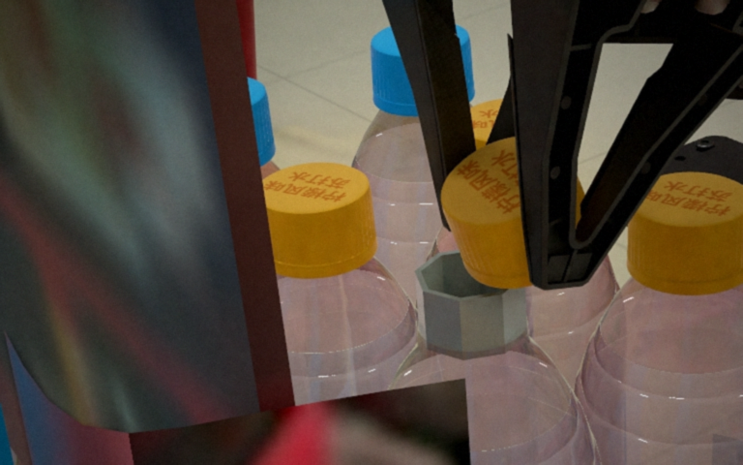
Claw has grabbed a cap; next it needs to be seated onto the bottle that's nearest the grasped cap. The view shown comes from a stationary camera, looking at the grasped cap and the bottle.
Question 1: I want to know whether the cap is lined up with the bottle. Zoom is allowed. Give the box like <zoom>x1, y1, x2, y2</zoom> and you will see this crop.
<zoom>340, 0, 740, 400</zoom>
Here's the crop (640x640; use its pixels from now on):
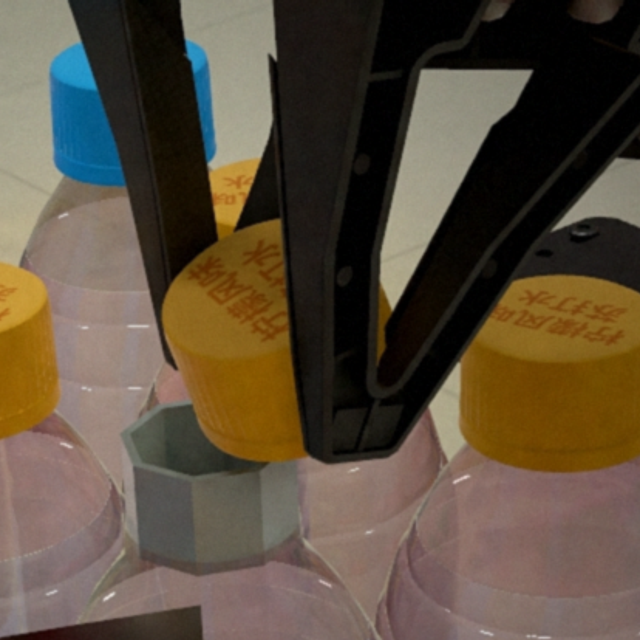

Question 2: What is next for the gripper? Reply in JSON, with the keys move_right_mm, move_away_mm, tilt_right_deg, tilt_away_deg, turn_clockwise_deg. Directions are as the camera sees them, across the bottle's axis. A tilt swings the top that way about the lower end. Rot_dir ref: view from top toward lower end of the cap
{"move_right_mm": -14.0, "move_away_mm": 5.0, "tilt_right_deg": 15, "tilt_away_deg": 12, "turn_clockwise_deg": 0}
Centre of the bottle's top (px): [207, 436]
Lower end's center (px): [302, 383]
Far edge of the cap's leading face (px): [291, 315]
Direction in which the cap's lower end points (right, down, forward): [0.35, 0.72, 0.59]
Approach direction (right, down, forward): [0.08, 0.89, 0.46]
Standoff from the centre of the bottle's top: 10.6 mm
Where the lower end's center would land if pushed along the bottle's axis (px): [305, 448]
